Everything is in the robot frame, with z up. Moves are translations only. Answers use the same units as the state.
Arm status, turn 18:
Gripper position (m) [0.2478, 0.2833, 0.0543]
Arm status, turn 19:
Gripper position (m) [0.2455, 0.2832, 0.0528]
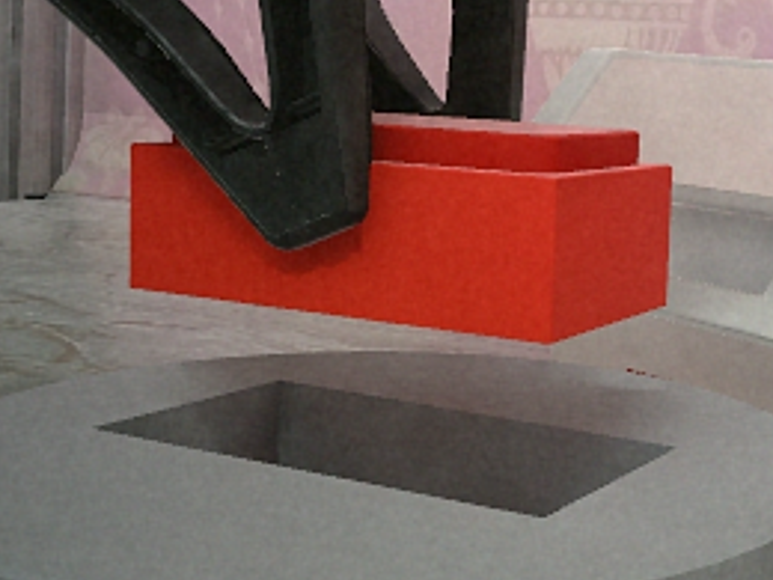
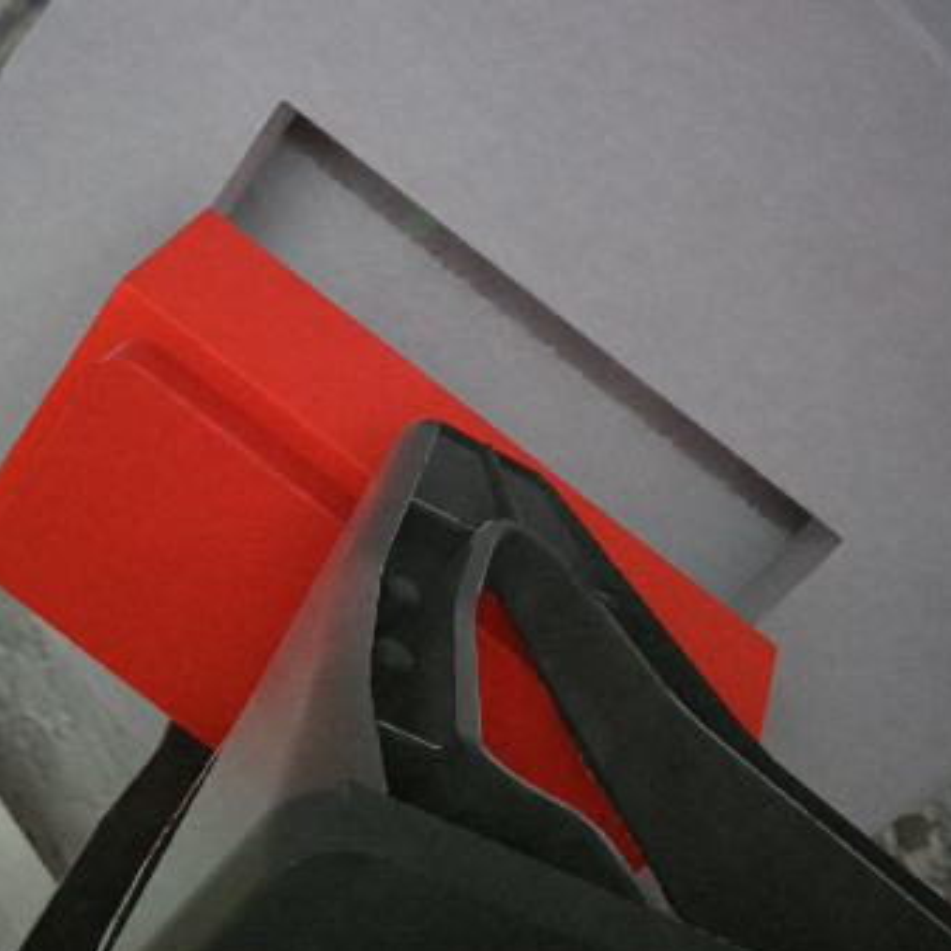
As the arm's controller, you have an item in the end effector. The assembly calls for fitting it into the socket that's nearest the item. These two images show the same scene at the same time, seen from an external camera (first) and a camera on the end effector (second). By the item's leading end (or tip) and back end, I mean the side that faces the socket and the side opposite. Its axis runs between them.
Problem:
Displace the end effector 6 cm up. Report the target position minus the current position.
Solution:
[0.0000, 0.0000, 0.0600]
